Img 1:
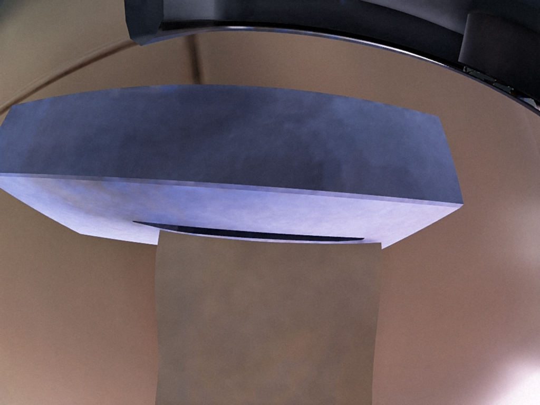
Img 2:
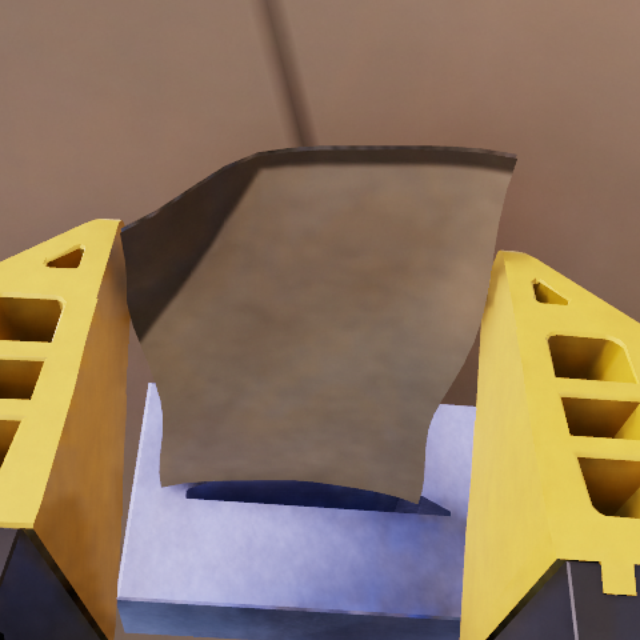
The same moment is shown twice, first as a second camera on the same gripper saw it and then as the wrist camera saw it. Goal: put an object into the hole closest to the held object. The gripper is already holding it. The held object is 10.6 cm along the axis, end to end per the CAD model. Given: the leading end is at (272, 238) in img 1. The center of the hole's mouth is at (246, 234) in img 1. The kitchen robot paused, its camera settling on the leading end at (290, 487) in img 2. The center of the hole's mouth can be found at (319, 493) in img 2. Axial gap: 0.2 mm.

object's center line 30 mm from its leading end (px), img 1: (264, 360)
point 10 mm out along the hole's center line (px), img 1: (243, 275)
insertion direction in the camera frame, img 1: [0.05, -0.93, 0.37]
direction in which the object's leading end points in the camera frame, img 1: [0.06, -0.92, 0.39]
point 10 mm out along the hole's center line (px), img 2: (323, 473)
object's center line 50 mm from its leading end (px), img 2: (307, 367)
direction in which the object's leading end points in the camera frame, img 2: [-0.10, 0.50, 0.86]
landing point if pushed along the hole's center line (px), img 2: (290, 488)
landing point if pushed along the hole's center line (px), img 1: (272, 237)
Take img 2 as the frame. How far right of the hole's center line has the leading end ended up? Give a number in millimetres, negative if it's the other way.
-6.6
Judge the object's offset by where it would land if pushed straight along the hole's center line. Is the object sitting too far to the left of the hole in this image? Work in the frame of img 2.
Yes
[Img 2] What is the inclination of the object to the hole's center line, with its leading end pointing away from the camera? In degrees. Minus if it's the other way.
+1
